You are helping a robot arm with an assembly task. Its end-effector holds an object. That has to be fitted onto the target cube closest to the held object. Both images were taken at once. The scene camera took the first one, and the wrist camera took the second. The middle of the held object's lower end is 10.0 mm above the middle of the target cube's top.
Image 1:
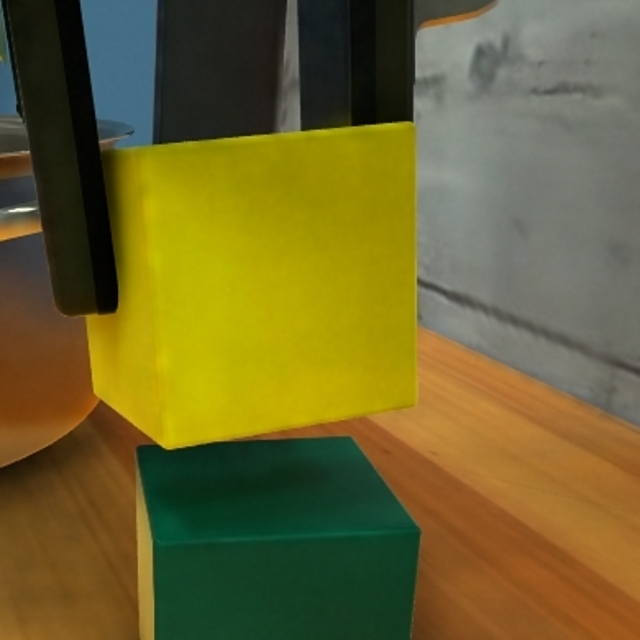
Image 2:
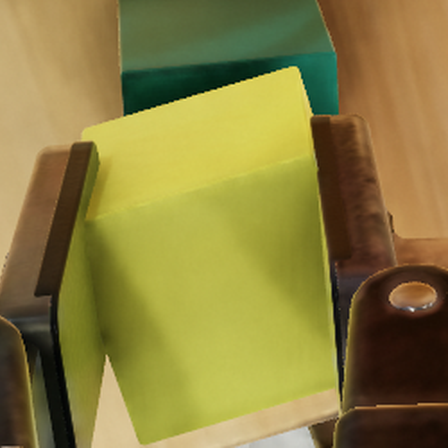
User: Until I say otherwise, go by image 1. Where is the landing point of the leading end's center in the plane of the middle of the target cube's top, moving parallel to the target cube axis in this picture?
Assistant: (241, 480)
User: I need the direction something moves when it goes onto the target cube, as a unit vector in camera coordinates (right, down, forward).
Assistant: [0.02, 0.92, 0.39]
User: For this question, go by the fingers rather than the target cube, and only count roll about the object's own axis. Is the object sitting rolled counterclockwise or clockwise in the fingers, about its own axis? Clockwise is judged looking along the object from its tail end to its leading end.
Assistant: counterclockwise
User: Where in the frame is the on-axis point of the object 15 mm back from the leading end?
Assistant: (235, 271)
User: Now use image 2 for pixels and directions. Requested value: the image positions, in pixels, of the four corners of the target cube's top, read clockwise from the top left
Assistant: (118, 72), (338, 51), (345, 241), (135, 265)
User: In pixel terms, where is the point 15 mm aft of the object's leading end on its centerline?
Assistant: (223, 246)
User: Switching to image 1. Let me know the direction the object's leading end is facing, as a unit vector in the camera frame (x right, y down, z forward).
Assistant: [0.09, 0.95, 0.31]
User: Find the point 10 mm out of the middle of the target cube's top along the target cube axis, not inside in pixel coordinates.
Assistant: (266, 402)
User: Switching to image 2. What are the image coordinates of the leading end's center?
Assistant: (221, 194)
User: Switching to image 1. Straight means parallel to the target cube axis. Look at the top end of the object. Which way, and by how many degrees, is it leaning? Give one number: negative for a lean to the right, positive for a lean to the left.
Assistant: +4°
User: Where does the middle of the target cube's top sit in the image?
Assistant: (264, 481)
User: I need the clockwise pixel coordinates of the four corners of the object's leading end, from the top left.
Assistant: (92, 396), (302, 363), (419, 408), (164, 452)
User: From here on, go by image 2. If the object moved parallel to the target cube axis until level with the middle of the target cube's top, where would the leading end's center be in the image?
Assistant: (215, 157)
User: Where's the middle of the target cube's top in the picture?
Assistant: (235, 159)
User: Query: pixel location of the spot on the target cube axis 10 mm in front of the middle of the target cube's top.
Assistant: (242, 196)
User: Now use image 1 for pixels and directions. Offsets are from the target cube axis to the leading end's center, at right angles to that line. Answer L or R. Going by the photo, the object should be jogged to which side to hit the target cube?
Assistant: R
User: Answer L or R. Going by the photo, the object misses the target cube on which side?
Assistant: L
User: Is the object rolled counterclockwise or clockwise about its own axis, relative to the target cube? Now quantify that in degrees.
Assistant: 13 degrees counterclockwise
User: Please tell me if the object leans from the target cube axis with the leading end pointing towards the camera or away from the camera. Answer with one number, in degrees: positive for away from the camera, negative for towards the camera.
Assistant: -5
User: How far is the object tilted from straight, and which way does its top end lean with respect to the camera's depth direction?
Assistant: 5 degrees, top end away from the camera
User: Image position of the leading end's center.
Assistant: (243, 401)
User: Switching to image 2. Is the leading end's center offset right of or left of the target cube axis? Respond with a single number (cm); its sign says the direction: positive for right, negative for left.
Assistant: -0.26
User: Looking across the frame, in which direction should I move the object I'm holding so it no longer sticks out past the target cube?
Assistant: To the right.
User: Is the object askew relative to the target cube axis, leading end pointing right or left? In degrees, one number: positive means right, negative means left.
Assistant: +3
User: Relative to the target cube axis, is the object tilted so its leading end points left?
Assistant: no
